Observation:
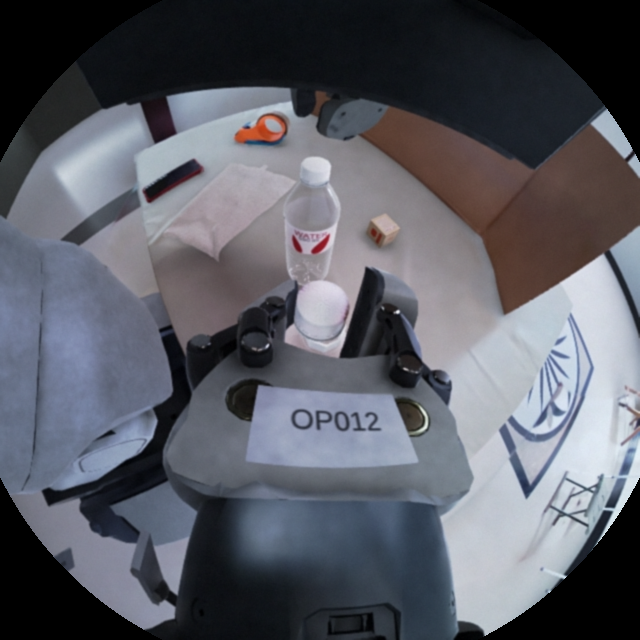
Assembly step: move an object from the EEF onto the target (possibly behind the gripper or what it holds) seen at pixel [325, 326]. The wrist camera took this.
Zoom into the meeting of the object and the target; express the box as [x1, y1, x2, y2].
[270, 270, 370, 370]
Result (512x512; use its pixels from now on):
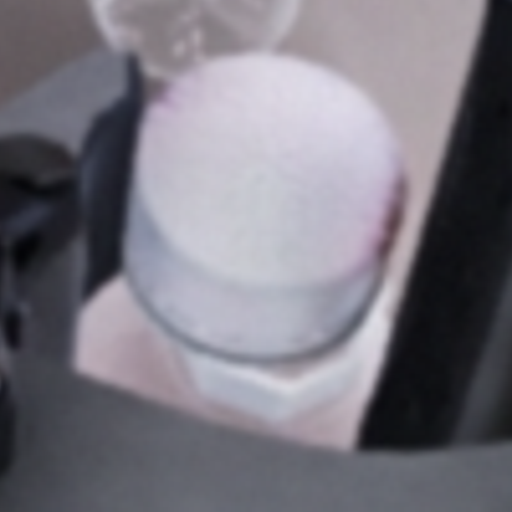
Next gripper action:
Tilt the object's rear end 8 deg nearer to the camera, pivoting on its leading end. Move the object 5.3 mm to the right and 2.6 mm nearer to the camera. Then guide it straight on.
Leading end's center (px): (253, 245)
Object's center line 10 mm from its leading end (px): (264, 205)
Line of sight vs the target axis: 20 deg
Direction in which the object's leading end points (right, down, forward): [-0.13, 0.46, 0.88]
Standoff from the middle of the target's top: 3.7 mm
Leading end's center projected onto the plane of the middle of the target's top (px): (250, 255)
